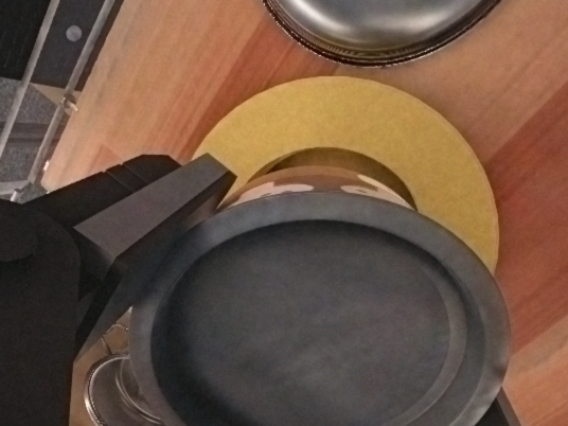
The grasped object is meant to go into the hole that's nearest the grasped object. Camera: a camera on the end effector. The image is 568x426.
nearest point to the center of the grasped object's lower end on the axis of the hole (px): x=309, y=281
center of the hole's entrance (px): x=321, y=253
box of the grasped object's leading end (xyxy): [194, 165, 434, 373]
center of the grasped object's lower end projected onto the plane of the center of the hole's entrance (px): x=323, y=256
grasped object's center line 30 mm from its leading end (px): x=314, y=371

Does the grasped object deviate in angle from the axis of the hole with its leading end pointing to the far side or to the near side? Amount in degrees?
near side, 5.9°

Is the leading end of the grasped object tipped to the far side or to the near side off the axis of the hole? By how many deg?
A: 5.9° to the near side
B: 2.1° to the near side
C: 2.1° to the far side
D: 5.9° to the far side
A
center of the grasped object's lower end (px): x=312, y=285
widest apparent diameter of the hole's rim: 206 px
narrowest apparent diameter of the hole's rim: 195 px

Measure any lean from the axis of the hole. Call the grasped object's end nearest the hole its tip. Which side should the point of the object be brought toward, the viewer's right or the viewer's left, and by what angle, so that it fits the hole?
The viewer's right, 11.7°
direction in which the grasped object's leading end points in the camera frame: [0.05, -0.45, 0.89]
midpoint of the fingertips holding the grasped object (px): x=329, y=286
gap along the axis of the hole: 2.46 cm

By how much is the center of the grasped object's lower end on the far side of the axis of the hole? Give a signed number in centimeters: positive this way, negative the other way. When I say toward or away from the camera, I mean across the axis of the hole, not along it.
0.06

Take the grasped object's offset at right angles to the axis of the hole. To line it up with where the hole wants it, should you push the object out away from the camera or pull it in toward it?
Pull in
